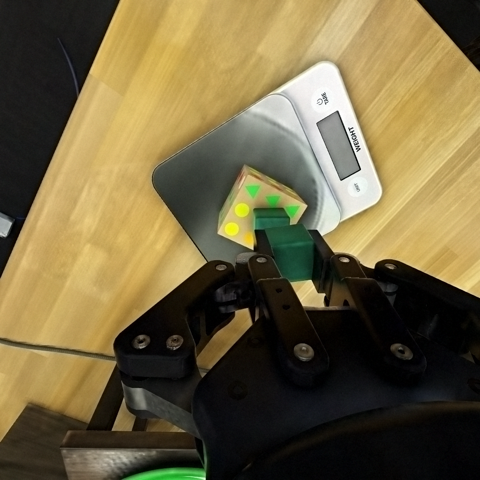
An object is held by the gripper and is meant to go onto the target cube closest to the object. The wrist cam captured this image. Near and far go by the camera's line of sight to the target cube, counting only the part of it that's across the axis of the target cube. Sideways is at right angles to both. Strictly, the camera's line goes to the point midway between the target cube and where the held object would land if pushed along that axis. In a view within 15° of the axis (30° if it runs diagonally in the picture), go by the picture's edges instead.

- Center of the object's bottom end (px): [284, 243]
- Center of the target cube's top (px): [272, 233]
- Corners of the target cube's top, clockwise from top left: [255, 217], [290, 217], [288, 248], [255, 249]
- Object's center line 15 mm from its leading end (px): [288, 254]
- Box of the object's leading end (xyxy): [261, 222, 304, 263]
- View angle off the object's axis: 28°
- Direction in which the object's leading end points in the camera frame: [-0.02, -0.43, 0.90]
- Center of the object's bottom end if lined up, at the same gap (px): [279, 251]
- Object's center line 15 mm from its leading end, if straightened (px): [288, 253]

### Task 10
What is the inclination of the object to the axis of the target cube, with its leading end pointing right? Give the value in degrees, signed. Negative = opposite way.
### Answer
1

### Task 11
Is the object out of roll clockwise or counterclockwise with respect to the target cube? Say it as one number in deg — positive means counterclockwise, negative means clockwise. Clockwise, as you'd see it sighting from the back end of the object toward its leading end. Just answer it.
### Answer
8

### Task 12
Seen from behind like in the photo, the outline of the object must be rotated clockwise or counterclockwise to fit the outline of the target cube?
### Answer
clockwise

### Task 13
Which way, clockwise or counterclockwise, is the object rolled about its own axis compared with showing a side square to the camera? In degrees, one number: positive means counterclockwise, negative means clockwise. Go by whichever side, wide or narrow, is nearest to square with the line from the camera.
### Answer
-15

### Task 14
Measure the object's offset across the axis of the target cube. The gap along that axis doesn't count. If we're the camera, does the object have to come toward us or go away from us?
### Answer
away from us

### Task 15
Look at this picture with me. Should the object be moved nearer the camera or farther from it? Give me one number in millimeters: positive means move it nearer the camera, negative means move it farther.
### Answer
-4.4 mm

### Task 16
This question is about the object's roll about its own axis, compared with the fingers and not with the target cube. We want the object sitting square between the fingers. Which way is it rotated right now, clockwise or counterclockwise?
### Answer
Right now it's rotated counterclockwise, by 8°.

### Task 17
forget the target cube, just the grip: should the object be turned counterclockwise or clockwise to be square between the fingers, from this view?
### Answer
clockwise
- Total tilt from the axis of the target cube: 2°
